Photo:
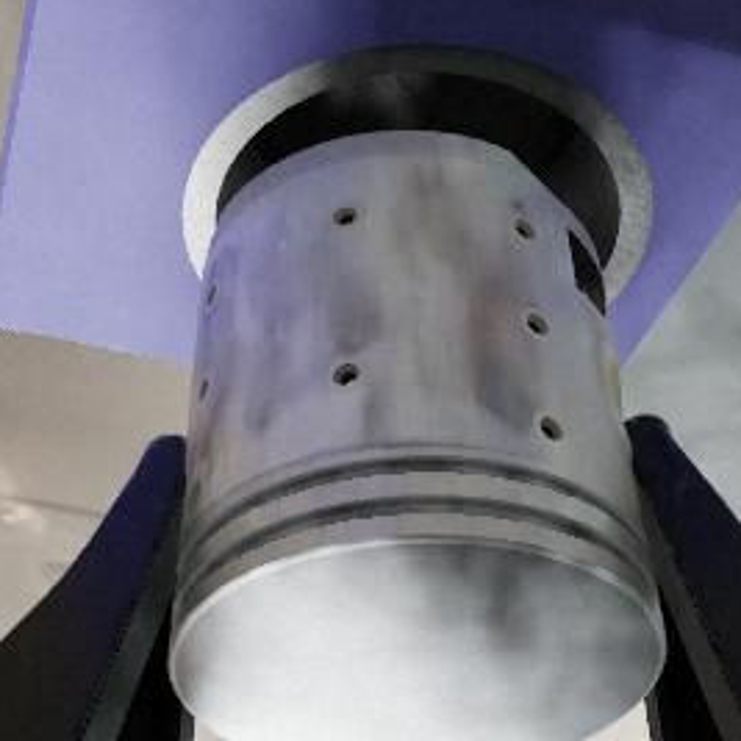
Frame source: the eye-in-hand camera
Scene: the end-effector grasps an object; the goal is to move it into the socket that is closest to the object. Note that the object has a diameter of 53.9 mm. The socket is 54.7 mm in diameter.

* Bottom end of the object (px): (400, 280)
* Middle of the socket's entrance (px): (417, 231)
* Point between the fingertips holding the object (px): (409, 455)
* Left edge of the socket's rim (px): (216, 238)
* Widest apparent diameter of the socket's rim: 406 px
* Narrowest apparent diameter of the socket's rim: 287 px
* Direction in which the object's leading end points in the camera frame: [-0.03, -0.74, 0.68]
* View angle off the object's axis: 47°
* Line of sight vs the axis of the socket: 45°
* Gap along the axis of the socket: 3.8 mm
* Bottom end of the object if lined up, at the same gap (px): (418, 251)
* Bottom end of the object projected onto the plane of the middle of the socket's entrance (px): (400, 261)

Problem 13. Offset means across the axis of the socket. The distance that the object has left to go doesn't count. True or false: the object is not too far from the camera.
False

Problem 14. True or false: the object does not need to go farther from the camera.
True

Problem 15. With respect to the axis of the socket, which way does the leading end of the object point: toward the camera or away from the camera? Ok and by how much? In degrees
0°

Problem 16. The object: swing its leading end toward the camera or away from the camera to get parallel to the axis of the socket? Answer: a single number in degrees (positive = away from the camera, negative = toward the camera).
0

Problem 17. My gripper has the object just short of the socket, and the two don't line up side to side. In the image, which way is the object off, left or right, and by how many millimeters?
Left, 2.6 mm

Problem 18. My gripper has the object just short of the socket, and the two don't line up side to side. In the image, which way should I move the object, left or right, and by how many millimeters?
Right, 2.6 mm
